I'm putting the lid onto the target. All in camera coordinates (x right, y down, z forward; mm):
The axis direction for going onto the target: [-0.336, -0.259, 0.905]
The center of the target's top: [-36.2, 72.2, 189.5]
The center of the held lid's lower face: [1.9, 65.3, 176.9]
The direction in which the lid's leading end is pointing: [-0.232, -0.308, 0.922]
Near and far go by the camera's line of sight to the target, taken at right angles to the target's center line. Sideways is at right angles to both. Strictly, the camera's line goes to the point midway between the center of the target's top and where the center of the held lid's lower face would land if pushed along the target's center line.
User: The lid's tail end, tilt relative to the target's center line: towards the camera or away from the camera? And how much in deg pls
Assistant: 0°
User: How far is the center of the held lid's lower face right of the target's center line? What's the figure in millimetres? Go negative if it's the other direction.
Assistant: 33.9
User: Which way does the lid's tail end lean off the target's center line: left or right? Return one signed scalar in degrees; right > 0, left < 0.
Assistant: -7
